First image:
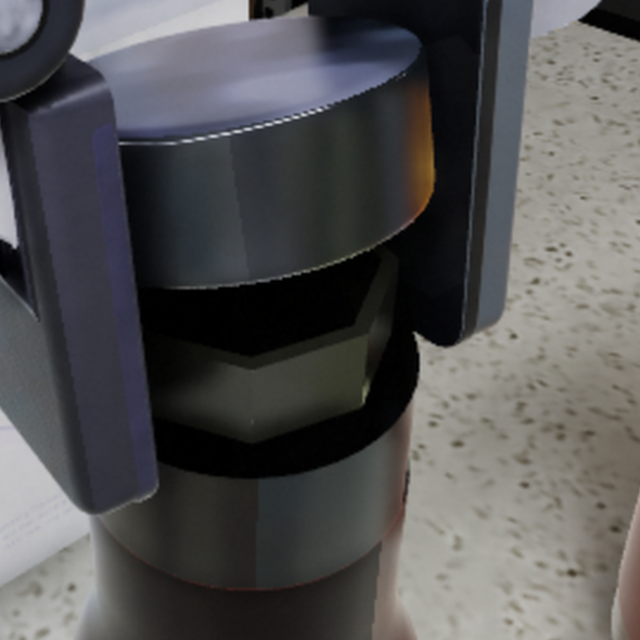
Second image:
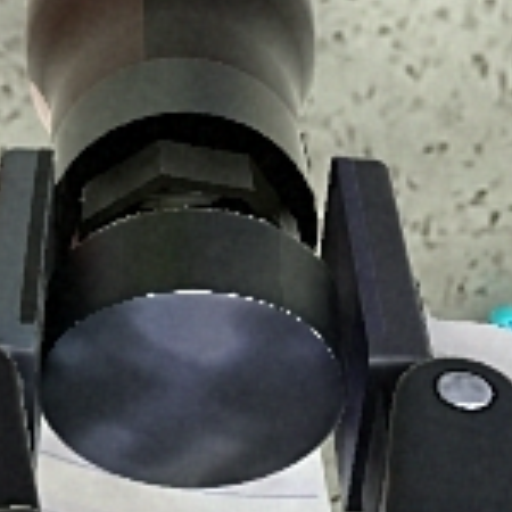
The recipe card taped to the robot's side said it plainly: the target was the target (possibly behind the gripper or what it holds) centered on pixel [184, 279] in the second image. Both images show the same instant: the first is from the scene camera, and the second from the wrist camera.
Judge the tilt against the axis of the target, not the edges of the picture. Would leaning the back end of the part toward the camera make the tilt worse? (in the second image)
No
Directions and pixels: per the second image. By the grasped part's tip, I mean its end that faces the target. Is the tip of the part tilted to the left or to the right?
The tip is tilted to the right.
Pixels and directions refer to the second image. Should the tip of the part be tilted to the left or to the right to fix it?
The tip should be tilted to the left.
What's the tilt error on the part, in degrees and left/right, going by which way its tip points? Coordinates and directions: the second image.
3° right
